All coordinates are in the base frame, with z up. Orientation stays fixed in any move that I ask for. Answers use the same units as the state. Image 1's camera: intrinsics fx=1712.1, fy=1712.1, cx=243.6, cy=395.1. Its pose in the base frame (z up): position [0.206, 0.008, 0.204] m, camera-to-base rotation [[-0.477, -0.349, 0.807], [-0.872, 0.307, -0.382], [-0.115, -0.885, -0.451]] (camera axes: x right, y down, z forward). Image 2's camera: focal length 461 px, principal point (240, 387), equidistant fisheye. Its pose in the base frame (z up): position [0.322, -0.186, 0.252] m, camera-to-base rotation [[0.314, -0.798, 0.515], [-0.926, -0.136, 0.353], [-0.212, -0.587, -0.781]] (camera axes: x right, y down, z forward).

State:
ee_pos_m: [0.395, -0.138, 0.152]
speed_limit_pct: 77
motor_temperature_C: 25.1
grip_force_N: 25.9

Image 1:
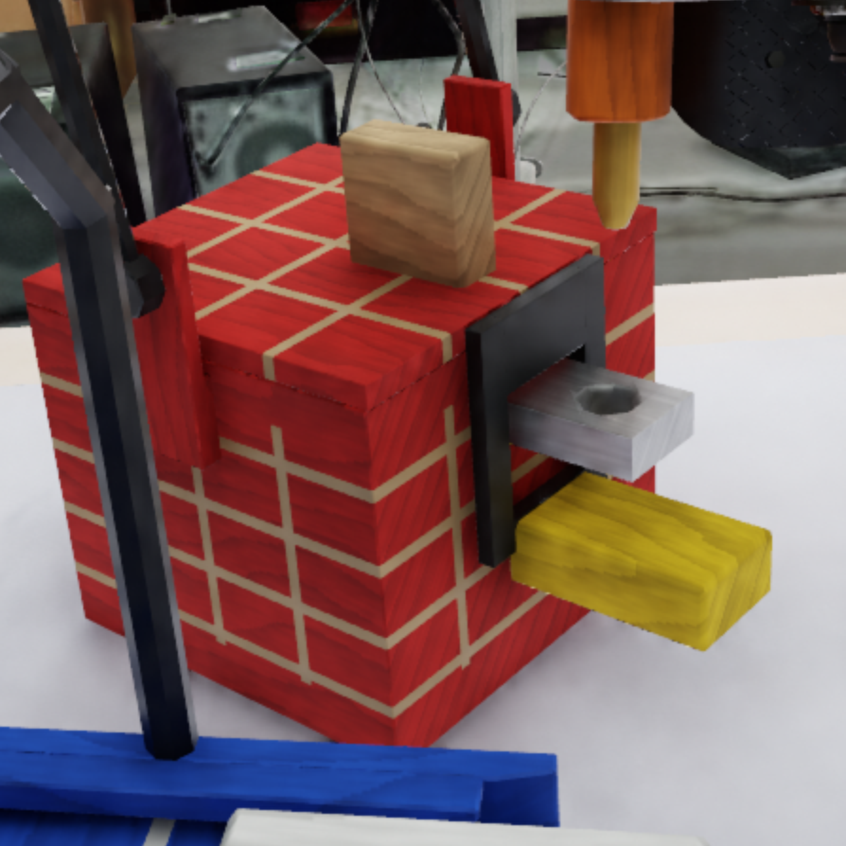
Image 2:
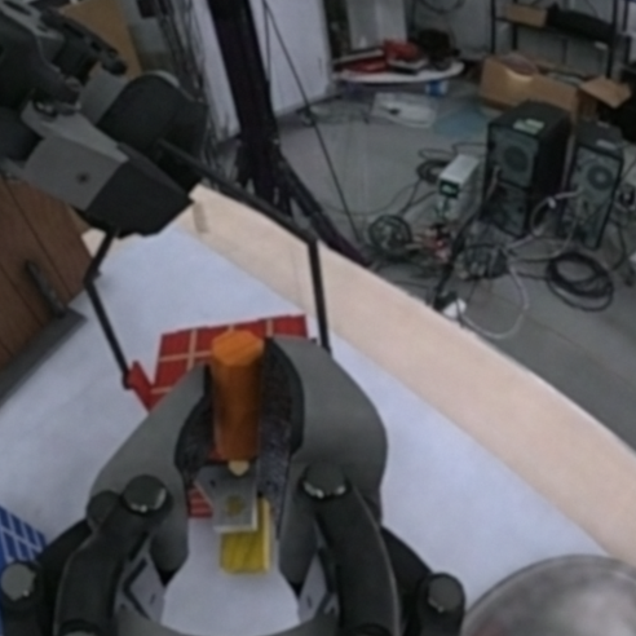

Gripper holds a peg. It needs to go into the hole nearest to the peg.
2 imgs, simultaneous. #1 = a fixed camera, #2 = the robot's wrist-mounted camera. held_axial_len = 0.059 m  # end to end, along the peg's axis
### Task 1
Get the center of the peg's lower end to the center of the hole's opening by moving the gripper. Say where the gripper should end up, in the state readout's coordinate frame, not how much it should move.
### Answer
[0.390, -0.132, 0.129]
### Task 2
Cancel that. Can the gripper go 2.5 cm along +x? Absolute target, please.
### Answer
[0.420, -0.138, 0.152]
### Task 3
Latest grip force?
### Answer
25.9 N
